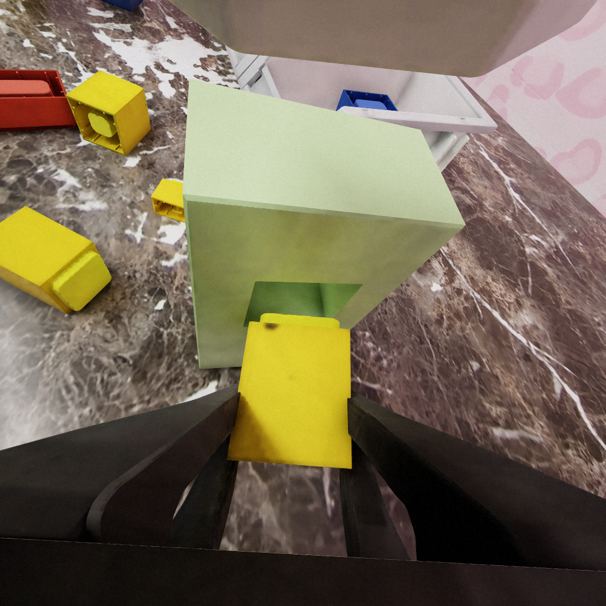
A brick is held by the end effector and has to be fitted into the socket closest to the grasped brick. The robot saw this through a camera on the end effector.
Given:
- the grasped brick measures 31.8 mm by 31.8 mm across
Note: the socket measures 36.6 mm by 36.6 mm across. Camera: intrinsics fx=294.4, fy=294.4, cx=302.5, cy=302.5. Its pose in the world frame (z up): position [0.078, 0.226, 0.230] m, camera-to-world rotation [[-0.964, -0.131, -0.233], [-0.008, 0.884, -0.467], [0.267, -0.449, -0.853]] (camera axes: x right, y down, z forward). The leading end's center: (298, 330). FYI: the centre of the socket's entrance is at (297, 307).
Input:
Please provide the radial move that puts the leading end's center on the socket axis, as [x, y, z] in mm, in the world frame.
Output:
[0.0, 0.0, 2.4]
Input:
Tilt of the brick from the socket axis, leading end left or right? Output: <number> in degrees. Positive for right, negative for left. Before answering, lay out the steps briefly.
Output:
Leading end at (298, 330)
30 mm back along its center line: (292, 417)
If it were straight, that would be at (310, 417)
The difference has a component of 18.1 px left
At about 3.11 px/mm, that's 18.1 / 3.11 = 5.8 mm
Its back end leans asin(5.8 / 30) = 11° that way, so its leading end points right
=> 11
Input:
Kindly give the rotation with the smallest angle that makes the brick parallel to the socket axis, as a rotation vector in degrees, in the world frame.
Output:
[1, 0, 12]
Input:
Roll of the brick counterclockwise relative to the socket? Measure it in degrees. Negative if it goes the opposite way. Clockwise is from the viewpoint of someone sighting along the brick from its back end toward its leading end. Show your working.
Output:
Across its leading end, its midline runs from (262, 327) to (334, 333)
Matched to the socket, that would run from (263, 324) to (332, 336)
So it's rolled about 13° counterclockwise
=> 13
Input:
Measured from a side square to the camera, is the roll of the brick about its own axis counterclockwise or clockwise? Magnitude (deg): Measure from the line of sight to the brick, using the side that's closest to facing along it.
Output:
1° clockwise
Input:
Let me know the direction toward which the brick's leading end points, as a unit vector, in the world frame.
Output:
[-0.06, -1.00, 0.01]
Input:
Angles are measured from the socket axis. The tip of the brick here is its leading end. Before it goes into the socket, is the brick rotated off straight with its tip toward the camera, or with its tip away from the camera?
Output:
It's rotated with its tip away from the camera.
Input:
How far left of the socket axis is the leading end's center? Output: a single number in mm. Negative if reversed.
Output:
0.7
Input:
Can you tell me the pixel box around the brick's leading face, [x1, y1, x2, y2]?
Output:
[260, 311, 341, 345]
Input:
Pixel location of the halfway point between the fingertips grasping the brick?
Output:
(292, 406)
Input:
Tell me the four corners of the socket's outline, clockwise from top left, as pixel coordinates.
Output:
(255, 281), (363, 284), (326, 325), (242, 327)
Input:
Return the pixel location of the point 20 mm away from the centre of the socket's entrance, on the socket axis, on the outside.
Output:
(304, 360)
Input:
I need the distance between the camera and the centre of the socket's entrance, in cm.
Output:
11.0 cm
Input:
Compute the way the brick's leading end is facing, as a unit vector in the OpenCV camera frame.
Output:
[0.06, -0.88, 0.47]
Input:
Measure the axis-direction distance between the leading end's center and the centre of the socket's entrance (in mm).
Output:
8.2
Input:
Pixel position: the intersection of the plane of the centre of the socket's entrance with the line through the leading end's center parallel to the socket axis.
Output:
(296, 310)
